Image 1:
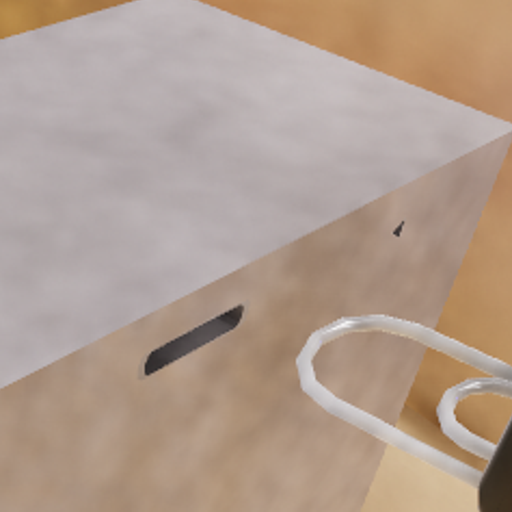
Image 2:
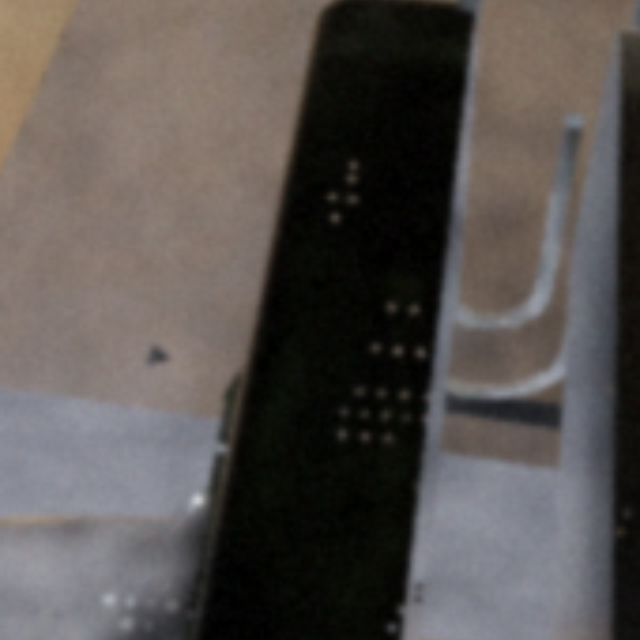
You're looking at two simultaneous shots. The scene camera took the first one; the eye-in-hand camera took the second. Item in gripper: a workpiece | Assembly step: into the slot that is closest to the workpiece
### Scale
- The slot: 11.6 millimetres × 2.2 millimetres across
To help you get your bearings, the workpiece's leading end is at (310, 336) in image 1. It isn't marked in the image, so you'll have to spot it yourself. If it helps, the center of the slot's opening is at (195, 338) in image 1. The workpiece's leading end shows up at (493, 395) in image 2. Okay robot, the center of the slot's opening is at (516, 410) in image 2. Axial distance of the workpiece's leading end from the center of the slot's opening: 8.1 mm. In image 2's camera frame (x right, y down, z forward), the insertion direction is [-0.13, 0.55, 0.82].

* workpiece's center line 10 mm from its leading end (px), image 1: (436, 397)
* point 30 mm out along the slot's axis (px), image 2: (563, 168)
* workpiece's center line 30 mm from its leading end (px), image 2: (528, 133)
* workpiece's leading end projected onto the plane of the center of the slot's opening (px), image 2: (485, 446)
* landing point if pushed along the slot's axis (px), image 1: (222, 288)
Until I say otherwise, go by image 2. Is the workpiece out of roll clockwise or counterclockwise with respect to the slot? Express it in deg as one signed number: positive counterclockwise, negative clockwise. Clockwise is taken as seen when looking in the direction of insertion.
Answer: 12
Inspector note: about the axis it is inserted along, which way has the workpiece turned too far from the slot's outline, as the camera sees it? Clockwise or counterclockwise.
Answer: counterclockwise
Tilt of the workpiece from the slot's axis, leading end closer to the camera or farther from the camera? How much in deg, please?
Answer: farther, 2°
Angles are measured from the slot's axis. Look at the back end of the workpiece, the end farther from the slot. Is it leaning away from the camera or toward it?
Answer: Toward it
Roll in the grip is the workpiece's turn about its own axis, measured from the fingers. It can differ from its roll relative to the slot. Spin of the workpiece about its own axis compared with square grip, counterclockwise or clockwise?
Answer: counterclockwise
